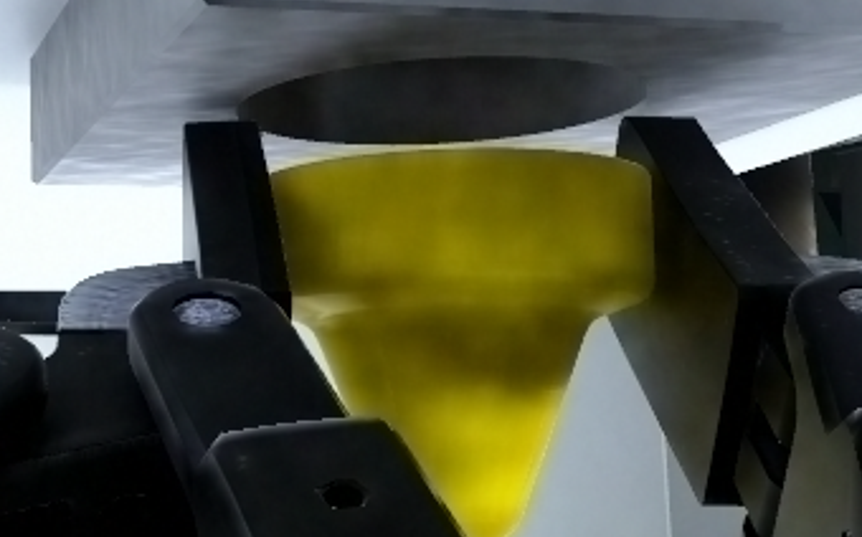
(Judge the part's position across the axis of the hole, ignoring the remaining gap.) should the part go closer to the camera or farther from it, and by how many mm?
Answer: farther from the camera, 2.0 mm
